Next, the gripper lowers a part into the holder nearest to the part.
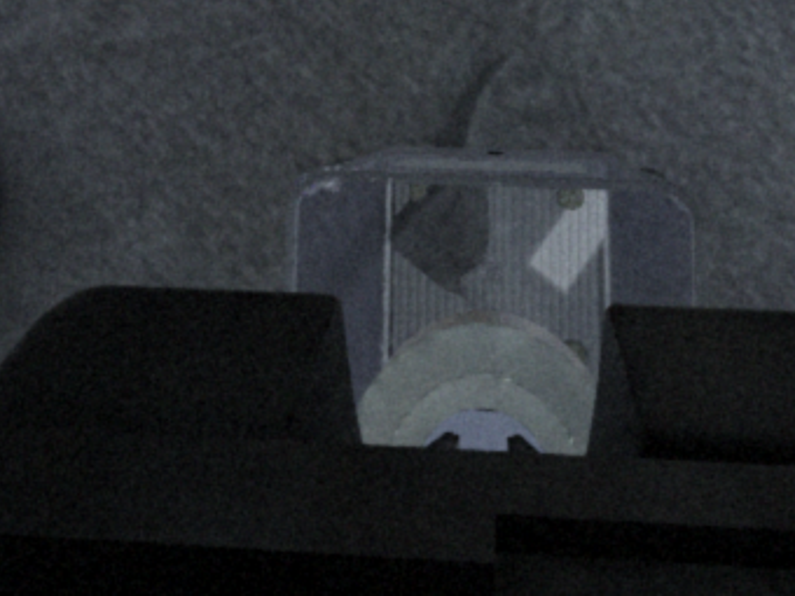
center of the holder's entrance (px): [488, 397]
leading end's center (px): [486, 459]
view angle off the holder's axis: 29.0 deg
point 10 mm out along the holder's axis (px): [487, 424]
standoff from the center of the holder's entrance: 20.8 mm
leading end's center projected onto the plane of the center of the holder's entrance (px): [489, 399]
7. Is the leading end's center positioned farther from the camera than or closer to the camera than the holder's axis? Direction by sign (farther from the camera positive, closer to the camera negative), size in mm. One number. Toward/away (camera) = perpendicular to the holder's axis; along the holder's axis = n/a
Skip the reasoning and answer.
+0.3
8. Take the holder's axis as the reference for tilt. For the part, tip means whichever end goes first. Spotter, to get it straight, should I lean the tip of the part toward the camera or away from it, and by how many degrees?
Toward the camera, 16.2°
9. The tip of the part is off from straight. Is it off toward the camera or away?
away
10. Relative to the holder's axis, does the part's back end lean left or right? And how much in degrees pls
1.0 deg left
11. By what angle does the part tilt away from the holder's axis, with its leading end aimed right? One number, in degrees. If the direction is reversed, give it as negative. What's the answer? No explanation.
+1.0
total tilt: 16.2 deg
